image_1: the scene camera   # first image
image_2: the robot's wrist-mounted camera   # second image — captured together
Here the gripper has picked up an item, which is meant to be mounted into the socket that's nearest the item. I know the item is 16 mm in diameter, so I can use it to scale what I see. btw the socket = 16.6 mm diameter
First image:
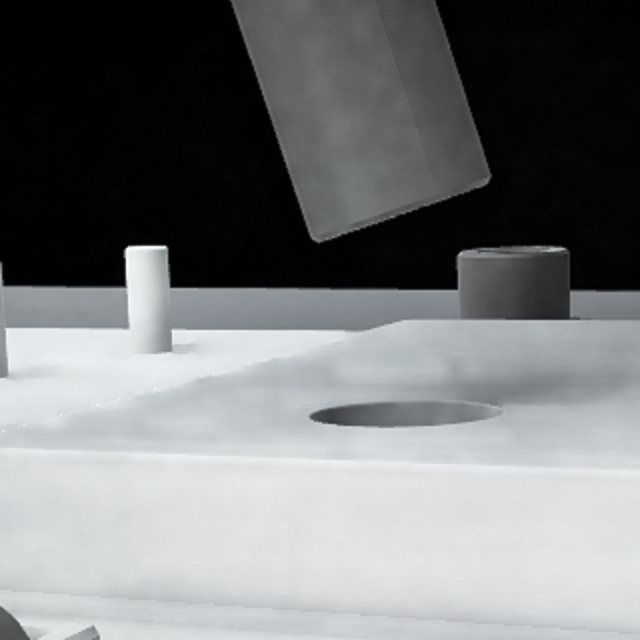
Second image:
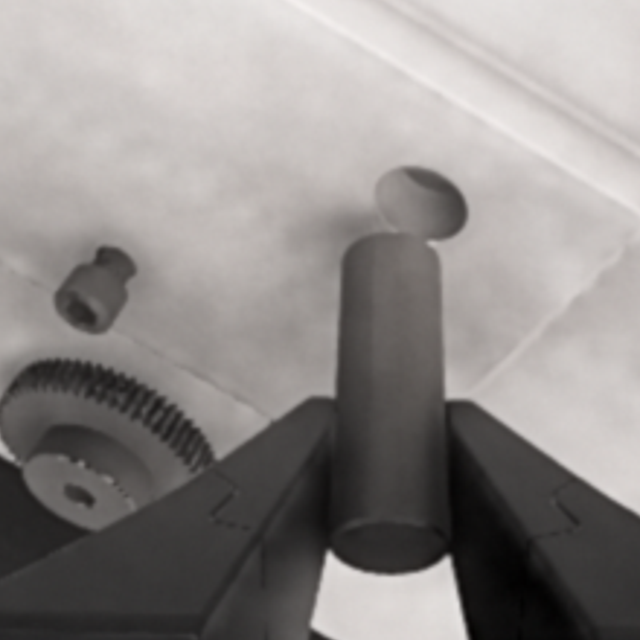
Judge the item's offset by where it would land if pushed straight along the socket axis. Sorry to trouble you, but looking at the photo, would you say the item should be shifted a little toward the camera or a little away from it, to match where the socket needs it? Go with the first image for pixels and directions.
away

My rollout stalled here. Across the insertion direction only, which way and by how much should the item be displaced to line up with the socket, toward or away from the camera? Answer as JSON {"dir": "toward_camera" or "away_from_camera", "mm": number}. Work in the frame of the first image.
{"dir": "away_from_camera", "mm": 2.4}

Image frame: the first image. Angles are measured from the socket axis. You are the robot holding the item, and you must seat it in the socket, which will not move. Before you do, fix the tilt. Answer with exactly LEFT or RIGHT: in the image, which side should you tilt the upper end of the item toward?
RIGHT

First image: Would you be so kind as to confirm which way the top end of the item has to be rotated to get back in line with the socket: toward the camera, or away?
Toward

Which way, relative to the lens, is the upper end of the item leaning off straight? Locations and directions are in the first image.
Away from the lens

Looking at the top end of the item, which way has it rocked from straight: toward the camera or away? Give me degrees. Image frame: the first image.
Away from the camera, 3°
